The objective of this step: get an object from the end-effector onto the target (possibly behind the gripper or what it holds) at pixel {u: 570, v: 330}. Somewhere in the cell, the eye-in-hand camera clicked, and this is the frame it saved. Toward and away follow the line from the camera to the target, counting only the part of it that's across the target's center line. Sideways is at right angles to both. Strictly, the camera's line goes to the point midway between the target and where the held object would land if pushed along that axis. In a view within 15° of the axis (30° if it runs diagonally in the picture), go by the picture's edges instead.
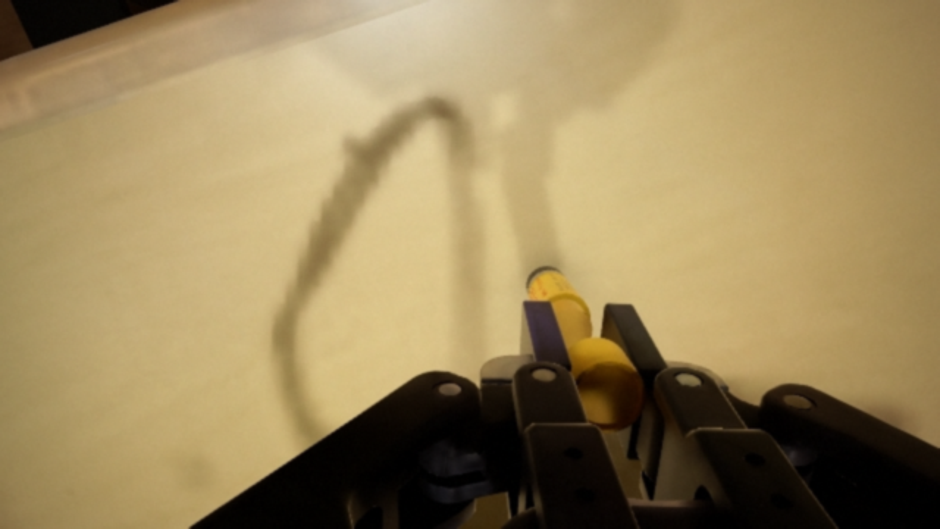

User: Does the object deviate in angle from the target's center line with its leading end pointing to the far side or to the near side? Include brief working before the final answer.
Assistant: Leading end at (593,369)
10 mm back along its center line: (602,387)
If it were straight, that would be at (602,384)
The difference has a component of 3.0 px to the far side
At about 4.68 px/mm, that's 3.0 / 4.68 = 0.6 mm
Its rear end leans asin(0.6 / 10) = 3° that way, so its leading end points to the near side
Answer: Near side
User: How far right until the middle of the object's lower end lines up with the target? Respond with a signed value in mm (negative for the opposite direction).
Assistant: -0.2
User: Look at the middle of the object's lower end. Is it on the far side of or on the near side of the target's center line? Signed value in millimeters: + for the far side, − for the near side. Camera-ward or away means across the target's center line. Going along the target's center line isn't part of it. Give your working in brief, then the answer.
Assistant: Leading end at (593,369), target at (570,330)
Gap along the axis ≈ 28.7 mm
Pushed straight on, it lands at (575,336)
Its miss has a component of 7.8 px to the far side
Scale that way ≈ 3.68 px/mm
Offset = 7.8 / 3.68 = 2.1 mm
Answer: 2.1
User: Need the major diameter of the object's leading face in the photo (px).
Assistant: 70 px
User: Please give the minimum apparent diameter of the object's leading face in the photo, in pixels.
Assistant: 65 px
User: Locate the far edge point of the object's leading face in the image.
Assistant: (609,398)
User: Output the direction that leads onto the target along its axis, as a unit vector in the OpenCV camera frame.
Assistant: [0.02, -0.15, 0.99]
